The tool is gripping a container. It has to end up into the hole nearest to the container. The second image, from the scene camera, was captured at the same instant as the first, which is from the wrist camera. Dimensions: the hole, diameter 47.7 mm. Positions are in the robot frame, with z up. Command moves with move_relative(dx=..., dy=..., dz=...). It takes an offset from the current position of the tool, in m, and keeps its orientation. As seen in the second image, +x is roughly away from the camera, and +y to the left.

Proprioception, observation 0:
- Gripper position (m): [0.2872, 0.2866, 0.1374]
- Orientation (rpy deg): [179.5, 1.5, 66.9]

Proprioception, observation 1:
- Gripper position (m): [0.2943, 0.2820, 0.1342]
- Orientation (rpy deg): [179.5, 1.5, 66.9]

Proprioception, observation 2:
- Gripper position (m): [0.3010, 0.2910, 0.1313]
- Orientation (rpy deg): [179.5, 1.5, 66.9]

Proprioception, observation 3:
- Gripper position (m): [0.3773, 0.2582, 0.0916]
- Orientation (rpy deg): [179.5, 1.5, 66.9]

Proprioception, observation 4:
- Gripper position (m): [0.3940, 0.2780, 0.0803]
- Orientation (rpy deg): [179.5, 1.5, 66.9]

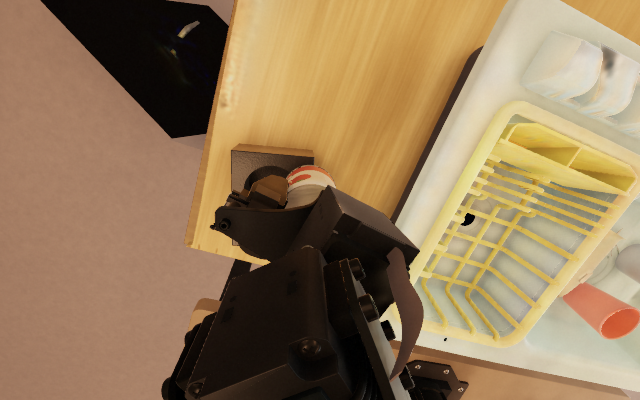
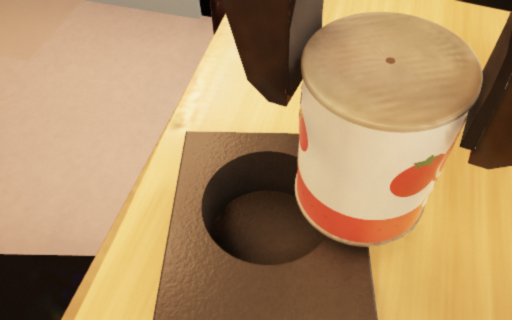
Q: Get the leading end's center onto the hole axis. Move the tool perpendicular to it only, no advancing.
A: move_relative(dx=-0.0051, dy=0.0325, dz=0.0000)
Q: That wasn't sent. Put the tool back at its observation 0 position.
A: move_relative(dx=-0.1068, dy=0.0086, dz=0.0571)
